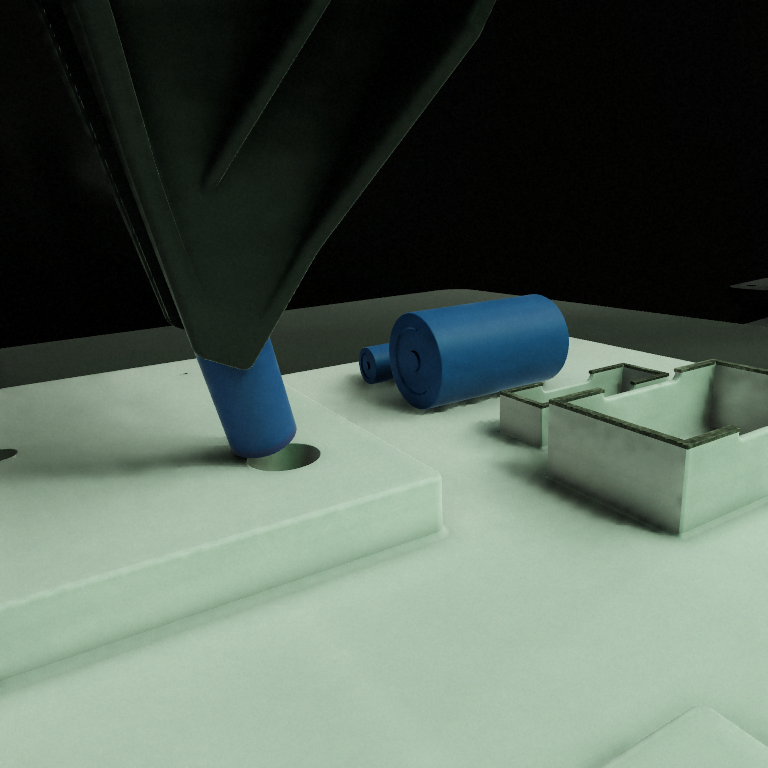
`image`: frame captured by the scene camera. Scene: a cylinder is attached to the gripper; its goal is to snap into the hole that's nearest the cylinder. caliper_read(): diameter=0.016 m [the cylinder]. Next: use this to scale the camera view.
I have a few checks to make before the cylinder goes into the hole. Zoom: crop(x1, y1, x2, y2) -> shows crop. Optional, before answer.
crop(190, 300, 380, 490)
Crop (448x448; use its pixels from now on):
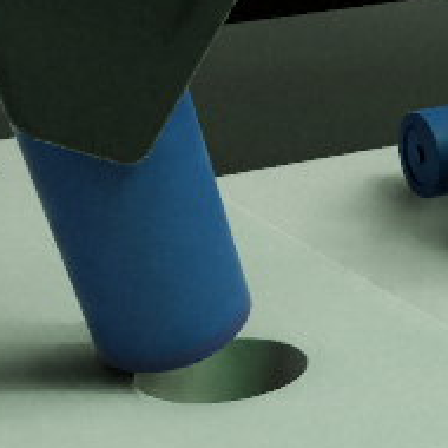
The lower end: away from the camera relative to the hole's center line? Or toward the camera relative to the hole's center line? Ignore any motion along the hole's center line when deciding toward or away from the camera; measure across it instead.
away
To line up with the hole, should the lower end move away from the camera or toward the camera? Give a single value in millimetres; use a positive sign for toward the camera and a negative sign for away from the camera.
3
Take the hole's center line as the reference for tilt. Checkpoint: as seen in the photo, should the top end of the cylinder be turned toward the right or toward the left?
right
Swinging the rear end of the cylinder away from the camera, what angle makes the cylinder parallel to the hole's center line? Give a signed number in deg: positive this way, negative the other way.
17
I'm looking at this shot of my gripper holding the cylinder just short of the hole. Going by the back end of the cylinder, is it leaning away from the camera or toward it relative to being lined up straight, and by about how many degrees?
Toward the camera, 17°
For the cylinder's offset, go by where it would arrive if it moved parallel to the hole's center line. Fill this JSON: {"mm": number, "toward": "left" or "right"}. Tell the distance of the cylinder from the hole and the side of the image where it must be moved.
{"mm": 4, "toward": "right"}
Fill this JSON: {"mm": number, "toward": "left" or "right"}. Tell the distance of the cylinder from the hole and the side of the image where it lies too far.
{"mm": 4, "toward": "left"}
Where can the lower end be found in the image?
(174, 323)
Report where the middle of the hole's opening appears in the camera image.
(221, 368)
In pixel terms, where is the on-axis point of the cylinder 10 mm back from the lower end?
(147, 243)
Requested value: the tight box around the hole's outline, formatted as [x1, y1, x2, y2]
[134, 337, 306, 402]
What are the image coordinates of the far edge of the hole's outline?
(217, 338)
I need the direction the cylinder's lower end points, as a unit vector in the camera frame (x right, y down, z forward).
[0.16, 0.81, 0.56]
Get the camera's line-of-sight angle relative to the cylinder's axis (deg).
54
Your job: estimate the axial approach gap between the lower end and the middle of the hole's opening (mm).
4
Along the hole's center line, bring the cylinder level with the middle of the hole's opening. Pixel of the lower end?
(178, 360)
